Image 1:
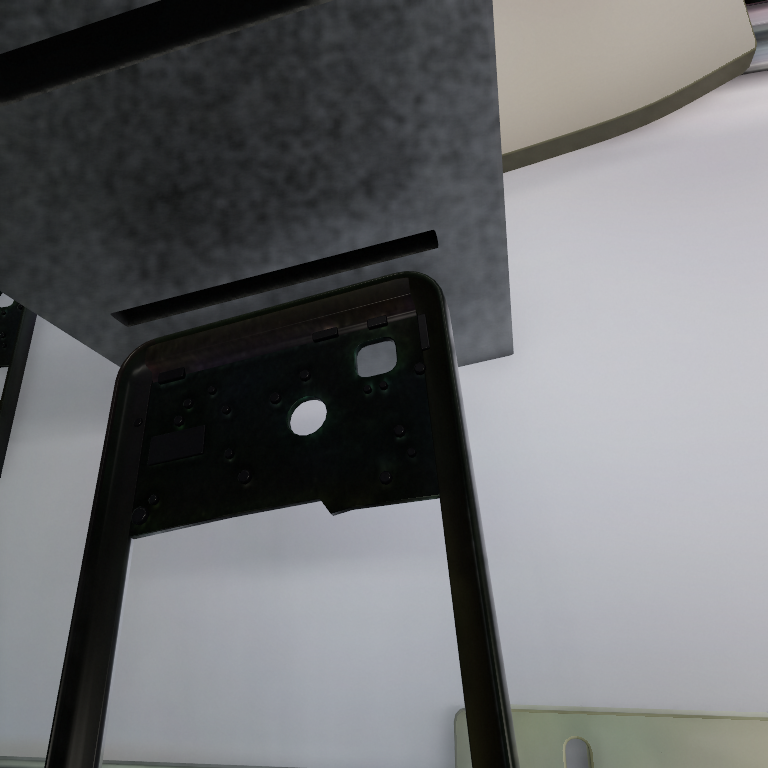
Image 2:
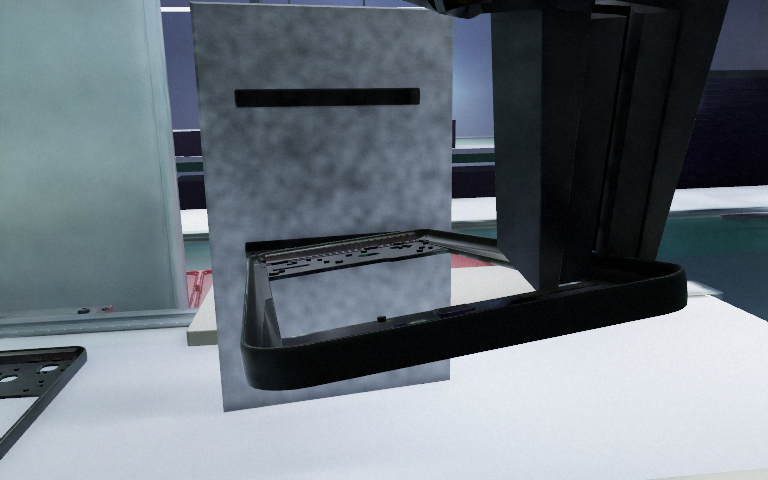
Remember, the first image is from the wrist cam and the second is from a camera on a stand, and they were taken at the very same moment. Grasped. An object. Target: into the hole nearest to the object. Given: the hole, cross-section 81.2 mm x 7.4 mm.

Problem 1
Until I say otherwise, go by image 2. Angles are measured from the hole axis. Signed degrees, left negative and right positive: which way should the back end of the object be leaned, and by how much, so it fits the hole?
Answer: +3°

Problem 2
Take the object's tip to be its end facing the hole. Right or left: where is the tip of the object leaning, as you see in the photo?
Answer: right

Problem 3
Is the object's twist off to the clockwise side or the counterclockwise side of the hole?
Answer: counterclockwise

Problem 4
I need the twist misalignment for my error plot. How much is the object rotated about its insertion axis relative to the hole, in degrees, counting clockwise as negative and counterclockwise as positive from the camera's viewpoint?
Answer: 5°

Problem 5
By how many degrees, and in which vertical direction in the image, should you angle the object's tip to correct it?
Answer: 8° up
